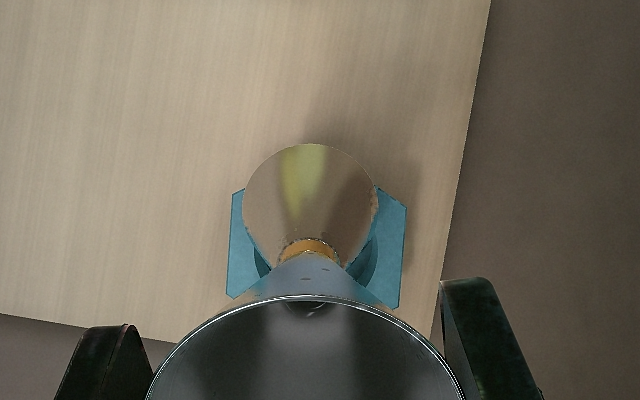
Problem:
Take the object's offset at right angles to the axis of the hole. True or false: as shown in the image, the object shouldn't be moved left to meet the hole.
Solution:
True
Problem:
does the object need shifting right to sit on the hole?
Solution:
yes
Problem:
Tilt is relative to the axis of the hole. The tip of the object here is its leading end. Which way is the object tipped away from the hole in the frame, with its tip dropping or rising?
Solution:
rising
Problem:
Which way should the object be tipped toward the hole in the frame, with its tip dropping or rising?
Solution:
dropping
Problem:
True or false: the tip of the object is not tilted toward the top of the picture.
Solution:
False
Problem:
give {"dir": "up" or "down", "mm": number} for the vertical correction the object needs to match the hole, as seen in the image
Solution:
{"dir": "down", "mm": 16.2}
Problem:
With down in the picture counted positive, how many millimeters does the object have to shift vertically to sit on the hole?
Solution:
16.2 mm
